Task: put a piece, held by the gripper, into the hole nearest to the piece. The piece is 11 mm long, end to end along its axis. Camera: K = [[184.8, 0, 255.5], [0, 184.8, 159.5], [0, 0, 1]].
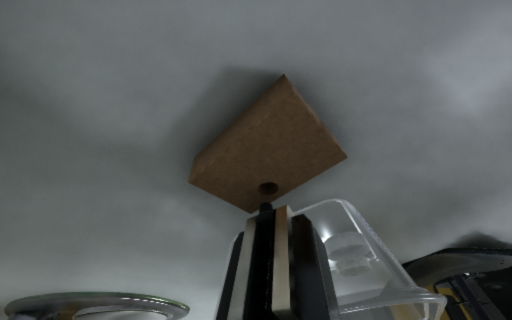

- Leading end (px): (265, 205)
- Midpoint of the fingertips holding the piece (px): (277, 225)
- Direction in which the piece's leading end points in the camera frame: [-0.04, -0.52, 0.85]
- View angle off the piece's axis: 46 degrees
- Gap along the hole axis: 0.26 cm
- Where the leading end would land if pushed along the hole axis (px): (264, 201)
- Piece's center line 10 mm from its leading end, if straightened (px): (268, 227)
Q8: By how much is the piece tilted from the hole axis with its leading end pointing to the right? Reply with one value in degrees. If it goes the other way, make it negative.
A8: 0
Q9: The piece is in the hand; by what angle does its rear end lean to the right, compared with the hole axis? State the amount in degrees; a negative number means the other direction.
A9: 0
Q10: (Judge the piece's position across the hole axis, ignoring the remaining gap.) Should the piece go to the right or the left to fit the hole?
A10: It should go to the right.
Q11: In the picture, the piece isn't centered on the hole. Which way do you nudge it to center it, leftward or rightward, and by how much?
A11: Rightward, 2.1 mm
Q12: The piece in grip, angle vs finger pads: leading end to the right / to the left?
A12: Left
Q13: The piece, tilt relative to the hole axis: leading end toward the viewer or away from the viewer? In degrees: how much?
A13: Away, 11 degrees
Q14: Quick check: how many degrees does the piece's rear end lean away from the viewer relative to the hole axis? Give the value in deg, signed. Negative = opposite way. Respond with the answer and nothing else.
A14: -11
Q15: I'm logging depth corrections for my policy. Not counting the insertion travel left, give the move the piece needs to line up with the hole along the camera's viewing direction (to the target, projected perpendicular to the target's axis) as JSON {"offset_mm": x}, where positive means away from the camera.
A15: {"offset_mm": -8.3}
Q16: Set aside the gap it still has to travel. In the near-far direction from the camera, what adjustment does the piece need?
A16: Move it nearer the camera.
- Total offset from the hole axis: 0.86 cm
